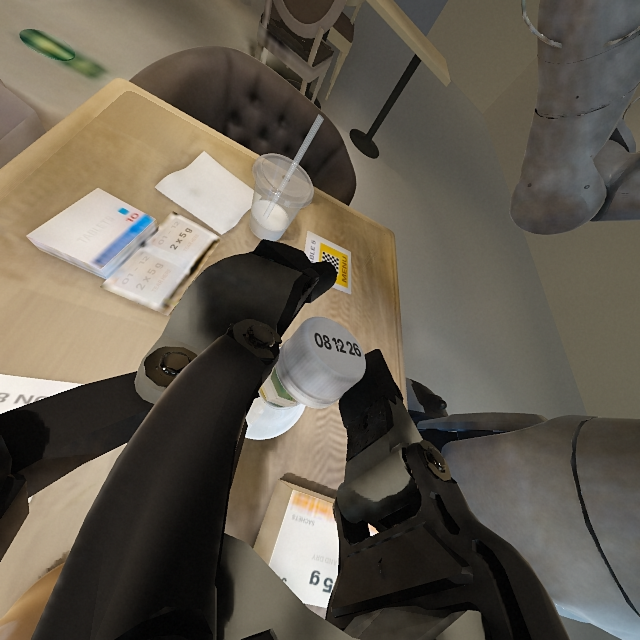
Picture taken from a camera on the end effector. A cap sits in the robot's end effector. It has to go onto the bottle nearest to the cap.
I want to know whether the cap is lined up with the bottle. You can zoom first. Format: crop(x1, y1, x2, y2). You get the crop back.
crop(200, 320, 330, 450)
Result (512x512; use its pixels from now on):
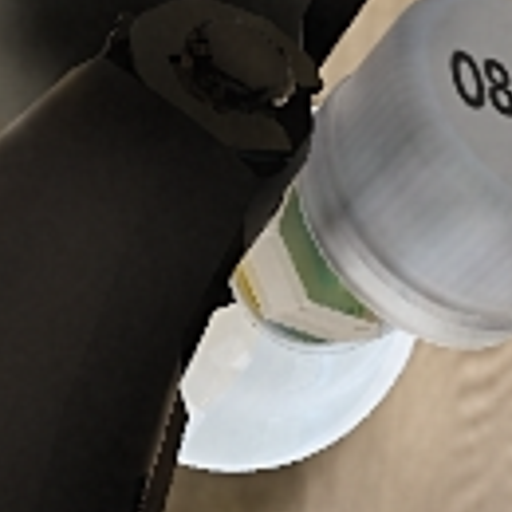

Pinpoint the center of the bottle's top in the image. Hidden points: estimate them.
[373, 223]

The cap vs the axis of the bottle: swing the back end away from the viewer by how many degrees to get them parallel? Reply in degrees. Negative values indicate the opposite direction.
-16

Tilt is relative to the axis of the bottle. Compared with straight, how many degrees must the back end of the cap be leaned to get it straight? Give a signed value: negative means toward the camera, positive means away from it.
-16°

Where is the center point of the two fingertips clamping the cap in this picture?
[492, 68]

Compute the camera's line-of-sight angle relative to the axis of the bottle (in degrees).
23°

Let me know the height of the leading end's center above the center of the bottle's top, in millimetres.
15.4 mm

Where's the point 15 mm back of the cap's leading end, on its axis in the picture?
[502, 131]

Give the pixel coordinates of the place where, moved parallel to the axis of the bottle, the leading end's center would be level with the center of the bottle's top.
[374, 228]

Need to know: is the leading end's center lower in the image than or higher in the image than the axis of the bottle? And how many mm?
lower, 0.7 mm

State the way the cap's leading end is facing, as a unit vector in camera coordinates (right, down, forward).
[-0.53, 0.65, 0.55]

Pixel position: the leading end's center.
[426, 209]

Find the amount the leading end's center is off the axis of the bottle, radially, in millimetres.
0.7 mm
